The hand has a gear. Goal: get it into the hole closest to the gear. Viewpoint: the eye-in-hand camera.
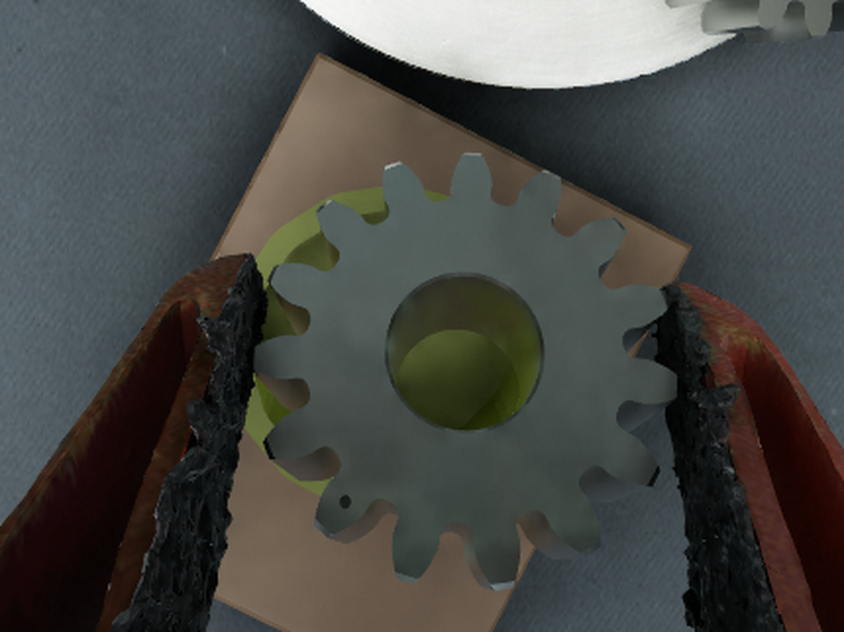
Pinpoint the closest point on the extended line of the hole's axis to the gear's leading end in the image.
(401, 444)

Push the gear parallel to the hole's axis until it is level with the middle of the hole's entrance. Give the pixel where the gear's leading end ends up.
(432, 310)

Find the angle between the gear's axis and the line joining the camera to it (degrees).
9

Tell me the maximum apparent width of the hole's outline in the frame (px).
280

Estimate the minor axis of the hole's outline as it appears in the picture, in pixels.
274

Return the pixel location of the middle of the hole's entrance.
(391, 349)

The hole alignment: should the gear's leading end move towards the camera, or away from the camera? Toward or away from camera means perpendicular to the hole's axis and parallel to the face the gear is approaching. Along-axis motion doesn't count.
Away

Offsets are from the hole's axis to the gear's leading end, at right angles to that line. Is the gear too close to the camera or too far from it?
Too close

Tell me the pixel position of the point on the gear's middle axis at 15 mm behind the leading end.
(461, 369)

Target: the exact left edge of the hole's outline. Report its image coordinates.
(253, 377)

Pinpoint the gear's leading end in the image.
(457, 392)

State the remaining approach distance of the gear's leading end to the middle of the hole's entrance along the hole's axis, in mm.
40.9 mm

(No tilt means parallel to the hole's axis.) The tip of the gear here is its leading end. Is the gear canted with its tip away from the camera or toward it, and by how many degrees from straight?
Tip away from the camera, 28°

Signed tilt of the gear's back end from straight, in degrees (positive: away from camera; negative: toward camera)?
-28°

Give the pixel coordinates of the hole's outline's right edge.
(528, 320)

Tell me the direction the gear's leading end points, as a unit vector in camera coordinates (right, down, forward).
[0.02, 0.44, 0.90]
